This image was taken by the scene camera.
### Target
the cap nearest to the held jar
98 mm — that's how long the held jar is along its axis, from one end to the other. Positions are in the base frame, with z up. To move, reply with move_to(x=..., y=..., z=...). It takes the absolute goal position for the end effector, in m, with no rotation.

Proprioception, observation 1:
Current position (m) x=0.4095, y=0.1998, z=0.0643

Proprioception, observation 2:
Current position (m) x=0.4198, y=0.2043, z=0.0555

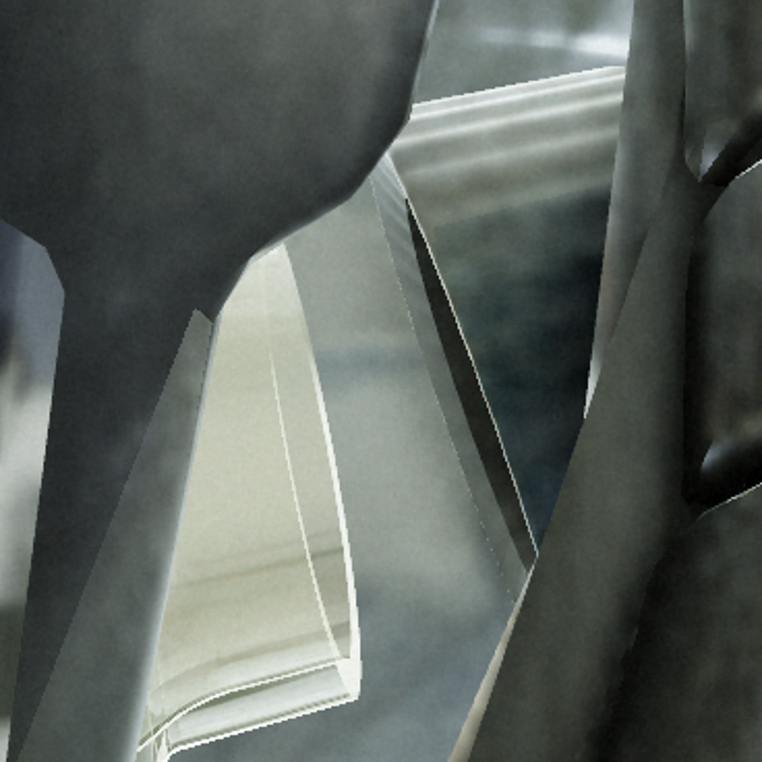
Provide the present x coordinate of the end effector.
0.4198

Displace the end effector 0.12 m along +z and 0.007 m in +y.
move_to(x=0.4198, y=0.2113, z=0.1755)

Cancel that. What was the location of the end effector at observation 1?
x=0.4095, y=0.1998, z=0.0643
